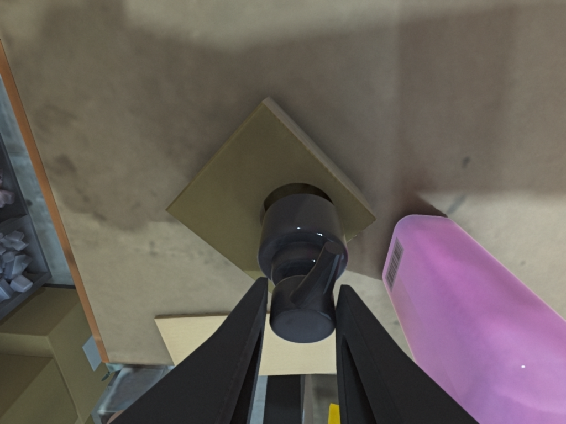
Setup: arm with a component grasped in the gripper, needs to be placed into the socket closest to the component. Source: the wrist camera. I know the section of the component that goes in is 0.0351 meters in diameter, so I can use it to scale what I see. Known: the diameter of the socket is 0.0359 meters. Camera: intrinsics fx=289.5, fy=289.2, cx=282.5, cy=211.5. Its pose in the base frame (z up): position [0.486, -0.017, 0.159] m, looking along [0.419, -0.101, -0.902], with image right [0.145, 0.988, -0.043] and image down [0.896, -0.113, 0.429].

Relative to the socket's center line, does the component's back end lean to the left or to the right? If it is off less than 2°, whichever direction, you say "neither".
neither

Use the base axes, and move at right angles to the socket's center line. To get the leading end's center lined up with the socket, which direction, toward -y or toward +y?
-y

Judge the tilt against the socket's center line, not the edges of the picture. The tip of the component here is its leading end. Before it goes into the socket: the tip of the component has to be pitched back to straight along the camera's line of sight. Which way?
Away from the lens

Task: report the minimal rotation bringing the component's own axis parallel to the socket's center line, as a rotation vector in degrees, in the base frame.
[-2, -11, 0]

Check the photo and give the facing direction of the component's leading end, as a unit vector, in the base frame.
[-0.19, 0.04, -0.98]

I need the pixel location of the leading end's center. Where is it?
[302, 226]

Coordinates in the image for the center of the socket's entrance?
[297, 218]

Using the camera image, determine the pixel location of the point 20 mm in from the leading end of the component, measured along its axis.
[302, 259]

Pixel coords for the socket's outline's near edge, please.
[296, 182]

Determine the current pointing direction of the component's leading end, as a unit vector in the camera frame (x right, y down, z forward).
[0.05, -0.60, 0.80]

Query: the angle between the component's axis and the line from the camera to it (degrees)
40

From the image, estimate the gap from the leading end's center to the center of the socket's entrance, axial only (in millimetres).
7.8

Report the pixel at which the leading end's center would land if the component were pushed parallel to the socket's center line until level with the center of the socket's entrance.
[301, 218]
